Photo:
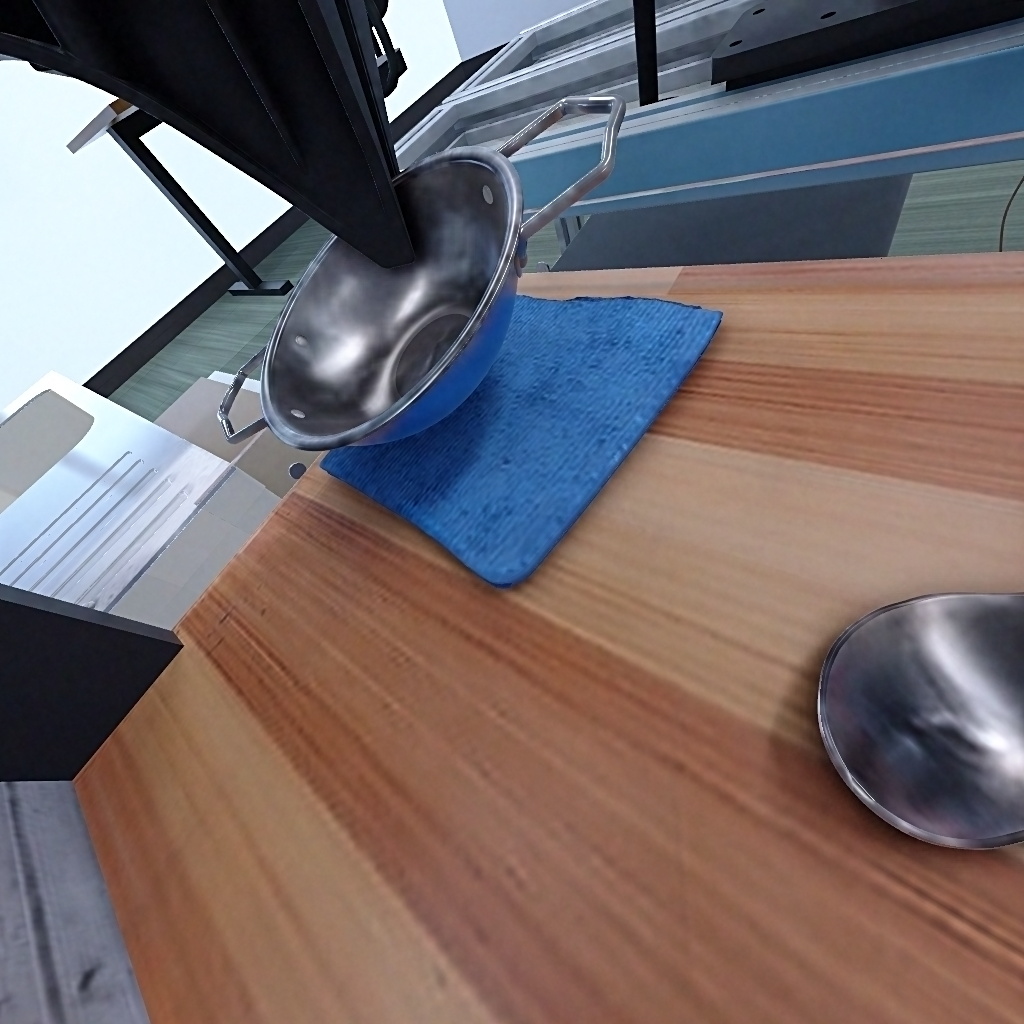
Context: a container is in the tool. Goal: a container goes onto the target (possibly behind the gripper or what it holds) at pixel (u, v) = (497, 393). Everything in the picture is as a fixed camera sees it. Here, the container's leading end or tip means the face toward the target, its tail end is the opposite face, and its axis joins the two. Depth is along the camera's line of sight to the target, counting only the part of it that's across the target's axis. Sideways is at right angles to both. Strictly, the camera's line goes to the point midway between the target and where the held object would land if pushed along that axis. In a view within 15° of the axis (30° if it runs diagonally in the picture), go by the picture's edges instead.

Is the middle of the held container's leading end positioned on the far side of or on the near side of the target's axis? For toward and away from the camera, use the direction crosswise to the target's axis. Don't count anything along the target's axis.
far side
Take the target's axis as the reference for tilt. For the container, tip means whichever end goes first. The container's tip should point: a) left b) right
a
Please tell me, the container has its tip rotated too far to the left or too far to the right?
Too far to the right.
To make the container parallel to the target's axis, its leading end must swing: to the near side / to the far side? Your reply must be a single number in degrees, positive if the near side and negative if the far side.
6
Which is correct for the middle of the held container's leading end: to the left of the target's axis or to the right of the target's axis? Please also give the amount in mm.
left, 12.9 mm
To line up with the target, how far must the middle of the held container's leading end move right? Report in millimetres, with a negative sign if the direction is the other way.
12.9
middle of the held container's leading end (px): (435, 358)
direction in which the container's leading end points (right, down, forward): [0.48, 0.31, 0.82]
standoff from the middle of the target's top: 13.8 mm
